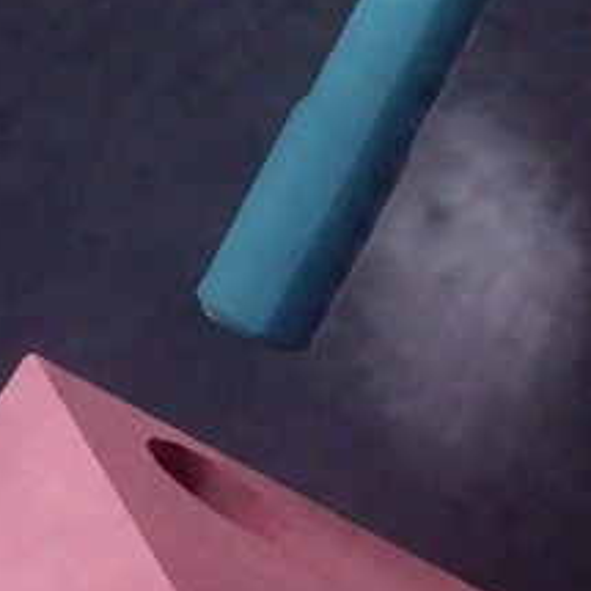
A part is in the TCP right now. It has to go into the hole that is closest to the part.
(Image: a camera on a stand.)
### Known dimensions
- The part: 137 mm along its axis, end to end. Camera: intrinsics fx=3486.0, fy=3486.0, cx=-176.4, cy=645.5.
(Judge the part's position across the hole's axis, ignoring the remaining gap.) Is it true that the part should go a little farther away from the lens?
No

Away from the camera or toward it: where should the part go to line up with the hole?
Toward it

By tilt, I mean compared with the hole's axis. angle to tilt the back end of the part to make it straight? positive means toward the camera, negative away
+7°

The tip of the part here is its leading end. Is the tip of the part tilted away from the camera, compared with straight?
No

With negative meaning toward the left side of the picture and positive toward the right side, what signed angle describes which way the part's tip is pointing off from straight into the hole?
+7°

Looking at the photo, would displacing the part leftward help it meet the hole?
No
